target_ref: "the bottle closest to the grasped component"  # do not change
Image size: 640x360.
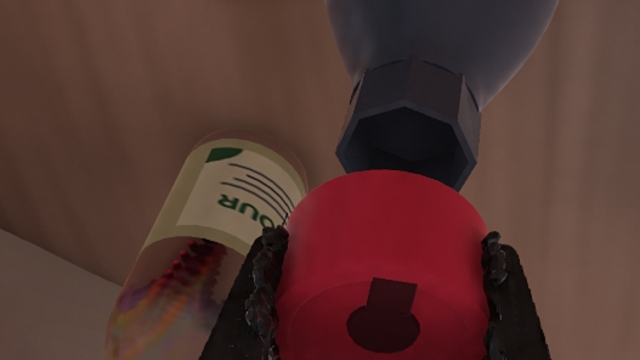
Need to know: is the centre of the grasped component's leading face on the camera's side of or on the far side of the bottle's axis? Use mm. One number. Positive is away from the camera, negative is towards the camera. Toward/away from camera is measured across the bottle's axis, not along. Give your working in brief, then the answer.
Leading end at (386, 245), bottle at (404, 158)
Gap along the axis ≈ 30.7 mm
Pushed straight on, it lands at (409, 128)
Its miss has a component of 30.8 px towards the camera
Scale that way ≈ 4.25 px/mm
Offset = 30.8 / 4.25 = 7.2 mm
Answer: -7.2
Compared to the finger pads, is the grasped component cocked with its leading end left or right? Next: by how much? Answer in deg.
0°
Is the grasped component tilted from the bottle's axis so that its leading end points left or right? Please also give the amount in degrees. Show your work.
Leading end at (386, 245)
10 mm back along its center line: (383, 294)
If it were straight, that would be at (377, 293)
The difference has a component of 5.8 px right
At about 6.83 px/mm, that's 5.8 / 6.83 = 0.8 mm
Its rear end leans asin(0.8 / 10) = 5° that way, so its leading end points left
Answer: Left, 5°
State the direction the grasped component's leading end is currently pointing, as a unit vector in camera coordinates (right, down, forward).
[0.10, -0.66, 0.75]
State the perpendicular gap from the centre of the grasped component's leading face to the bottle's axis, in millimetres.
7.2 mm
